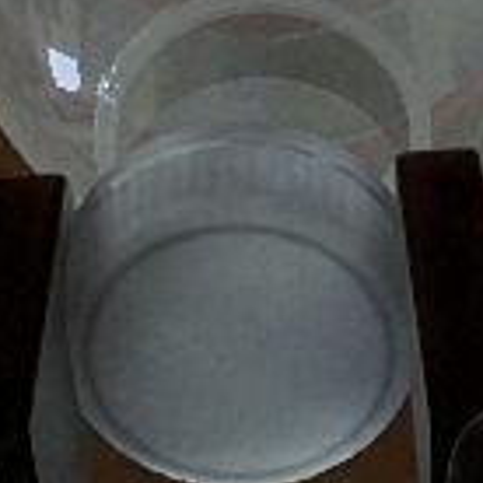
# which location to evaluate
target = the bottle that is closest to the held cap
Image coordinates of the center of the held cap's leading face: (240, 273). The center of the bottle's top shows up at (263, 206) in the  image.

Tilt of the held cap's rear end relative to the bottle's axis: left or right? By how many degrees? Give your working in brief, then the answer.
Leading end at (240, 273)
10 mm back along its center line: (239, 343)
If it were straight, that would be at (239, 344)
The difference has a component of 0.4 px left
At about 12.89 px/mm, that's 0.4 / 12.89 = 0.0 mm
Its rear end leans asin(0.0 / 10) = 0° that way
Final answer: 0°

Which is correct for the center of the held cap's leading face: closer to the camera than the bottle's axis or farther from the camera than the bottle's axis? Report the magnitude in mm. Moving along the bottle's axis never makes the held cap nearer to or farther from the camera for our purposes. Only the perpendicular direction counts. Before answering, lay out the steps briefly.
Leading end at (240, 273), bottle at (263, 206)
Gap along the axis ≈ 7.1 mm
Pushed straight on, it lands at (241, 226)
Its miss has a component of 20.1 px farther from the camera
Scale that way ≈ 10.14 px/mm
Offset = 20.1 / 10.14 = 2.0 mm
Final answer: 2.0 mm farther

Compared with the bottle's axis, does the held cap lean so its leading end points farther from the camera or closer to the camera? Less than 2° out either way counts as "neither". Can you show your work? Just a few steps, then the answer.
If it were straight, the held cap would be seen about 33° from end-on
It's seen about 33° from end-on
Its rear end leans 33 - 33 = 0°
Final answer: neither

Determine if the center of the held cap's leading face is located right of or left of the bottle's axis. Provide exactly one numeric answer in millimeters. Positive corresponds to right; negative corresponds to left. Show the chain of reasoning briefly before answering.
Leading end at (240, 273), bottle at (263, 206)
Gap along the axis ≈ 7.1 mm
Pushed straight on, it lands at (241, 226)
Its miss has a component of 21.1 px left
Scale that way ≈ 11.95 px/mm
Offset = 21.1 / 11.95 = 1.8 mm
Final answer: -1.8
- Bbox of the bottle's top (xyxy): [115, 76, 410, 328]
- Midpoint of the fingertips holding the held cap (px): (241, 258)
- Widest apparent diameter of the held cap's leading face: 354 px
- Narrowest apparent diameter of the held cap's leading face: 294 px
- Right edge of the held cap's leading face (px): (417, 275)
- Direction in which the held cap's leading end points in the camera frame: [-0.02, -0.56, 0.83]
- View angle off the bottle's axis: 32°
